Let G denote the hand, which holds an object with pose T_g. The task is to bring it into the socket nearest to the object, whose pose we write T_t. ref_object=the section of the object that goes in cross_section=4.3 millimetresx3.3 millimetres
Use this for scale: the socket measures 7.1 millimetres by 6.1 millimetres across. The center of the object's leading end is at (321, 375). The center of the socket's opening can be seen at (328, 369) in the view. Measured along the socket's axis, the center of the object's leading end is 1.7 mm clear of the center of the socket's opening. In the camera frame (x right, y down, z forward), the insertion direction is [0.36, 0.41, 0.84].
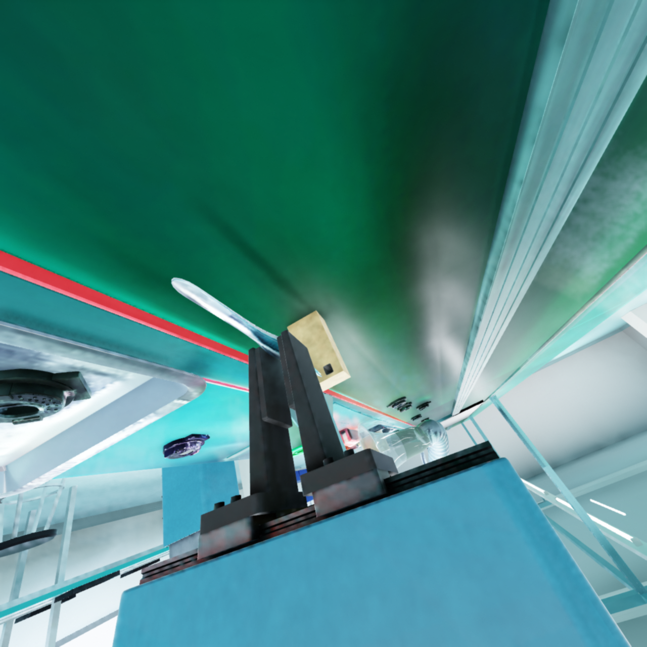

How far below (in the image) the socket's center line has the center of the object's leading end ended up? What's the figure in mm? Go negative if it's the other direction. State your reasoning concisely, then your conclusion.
Leading end at (321, 375), socket at (328, 369)
Gap along the axis ≈ 1.7 mm
Pushed straight in, it lands at (321, 375)
Its miss has a component of 5.9 px toward the bottom of the picture
Scale that way ≈ 1.27 px/mm
Offset = 5.9 / 1.27 = 4.6 mm
So: +4.6

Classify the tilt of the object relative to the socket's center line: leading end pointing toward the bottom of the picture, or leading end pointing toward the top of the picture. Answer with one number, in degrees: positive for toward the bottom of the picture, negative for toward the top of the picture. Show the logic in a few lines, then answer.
Leading end at (321, 375)
50 mm back along its center line: (286, 352)
If it were straight, that would be at (290, 355)
The difference has a component of 3.8 px toward the top of the picture
At about 1.58 px/mm, that's 3.8 / 1.58 = 2.4 mm
Its tail end leans asin(2.4 / 50) = 3° that way, so its leading end points toward the bottom of the picture
So: +3

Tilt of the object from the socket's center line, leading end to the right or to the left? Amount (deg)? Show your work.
Leading end at (321, 375)
50 mm back along its center line: (286, 352)
If it were straight, that would be at (290, 355)
The difference has a component of 5.0 px to the left
At about 1.48 px/mm, that's 5.0 / 1.48 = 3.4 mm
Its tail end leans asin(3.4 / 50) = 4° that way, so its leading end points to the right
So: Right, 4°

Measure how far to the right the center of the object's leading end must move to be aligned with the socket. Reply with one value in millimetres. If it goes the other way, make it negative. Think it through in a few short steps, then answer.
Leading end at (321, 375), socket at (328, 369)
Gap along the axis ≈ 1.7 mm
Pushed straight in, it lands at (321, 375)
Its miss has a component of 6.4 px to the left
Scale that way ≈ 1.21 px/mm
Offset = 6.4 / 1.21 = 5.3 mm
So: +5.3

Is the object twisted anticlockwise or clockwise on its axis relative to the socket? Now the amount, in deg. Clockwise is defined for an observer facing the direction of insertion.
Hard to tell from this view: somewhere between 27° clockwise and 18° anticlockwise. A closer look or another angle would help.
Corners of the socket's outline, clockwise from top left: (323, 367), (330, 363), (333, 371), (326, 375)
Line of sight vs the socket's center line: 25°
